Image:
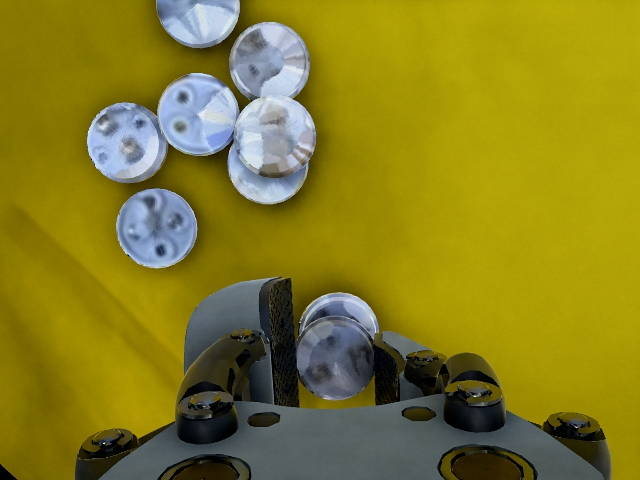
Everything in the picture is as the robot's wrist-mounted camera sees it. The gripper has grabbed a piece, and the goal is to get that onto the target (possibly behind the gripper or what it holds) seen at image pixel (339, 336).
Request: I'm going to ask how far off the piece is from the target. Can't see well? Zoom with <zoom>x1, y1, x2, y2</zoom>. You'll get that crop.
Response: <zoom>270, 270, 460, 460</zoom>
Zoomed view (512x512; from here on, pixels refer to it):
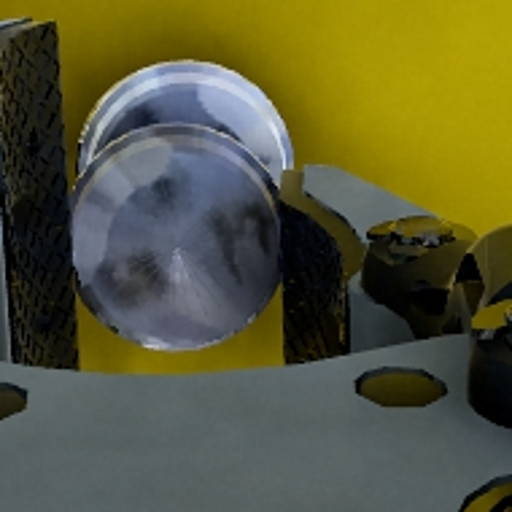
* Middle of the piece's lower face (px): x=175, y=232
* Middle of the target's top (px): x=187, y=178
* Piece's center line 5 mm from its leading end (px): x=175, y=243
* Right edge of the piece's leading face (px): x=287, y=224
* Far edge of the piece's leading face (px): x=184, y=343
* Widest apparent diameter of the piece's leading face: 223 px
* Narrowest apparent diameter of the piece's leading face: 219 px
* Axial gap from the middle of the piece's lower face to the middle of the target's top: 4 mm
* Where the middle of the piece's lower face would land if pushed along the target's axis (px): x=174, y=223
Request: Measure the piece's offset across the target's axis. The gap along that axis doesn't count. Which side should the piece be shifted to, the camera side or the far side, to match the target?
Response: The camera side, 5 mm.
